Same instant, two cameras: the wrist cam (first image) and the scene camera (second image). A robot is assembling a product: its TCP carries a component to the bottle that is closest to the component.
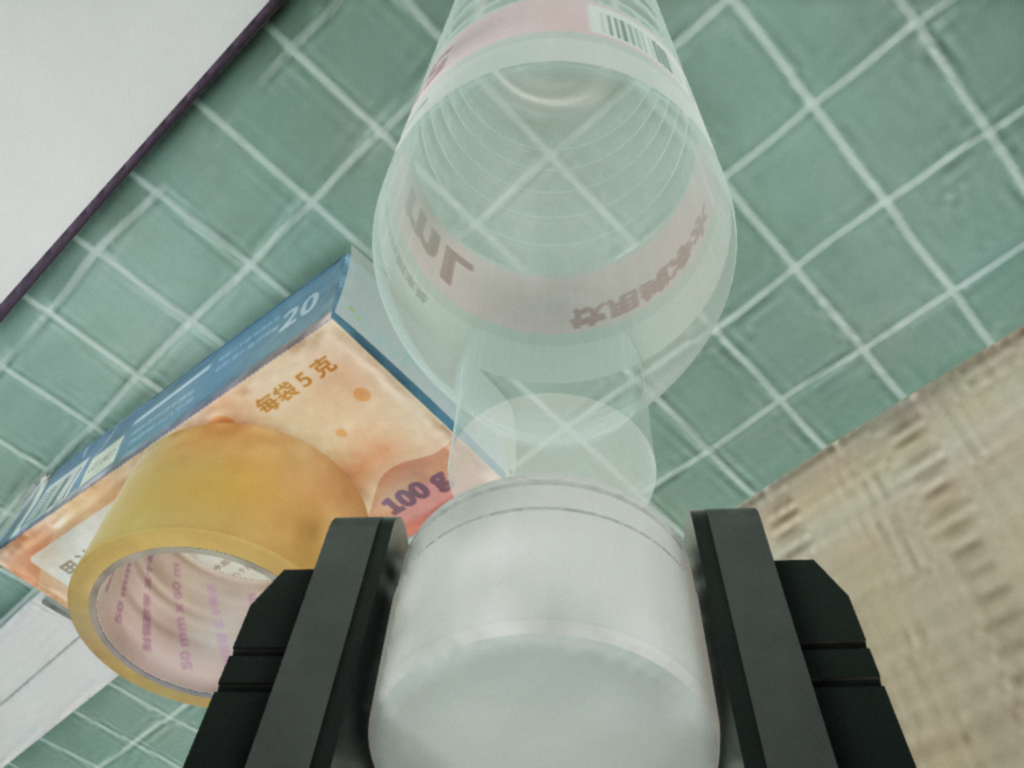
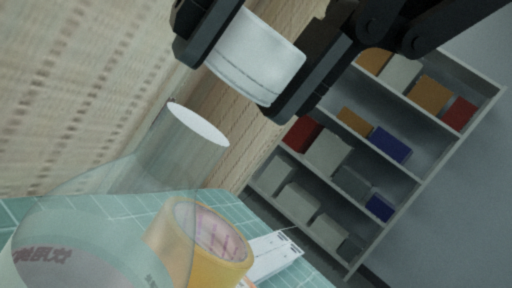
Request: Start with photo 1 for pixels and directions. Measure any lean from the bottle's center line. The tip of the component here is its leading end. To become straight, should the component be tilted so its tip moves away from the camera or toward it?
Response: It should be tilted so its tip moves toward the camera.

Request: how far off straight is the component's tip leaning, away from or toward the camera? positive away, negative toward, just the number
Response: +5°

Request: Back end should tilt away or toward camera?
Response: away

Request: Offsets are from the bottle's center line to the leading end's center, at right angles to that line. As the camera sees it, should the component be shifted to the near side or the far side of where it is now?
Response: the far side

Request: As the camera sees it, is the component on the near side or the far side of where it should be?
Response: the near side

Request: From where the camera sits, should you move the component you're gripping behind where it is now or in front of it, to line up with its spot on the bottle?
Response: Behind
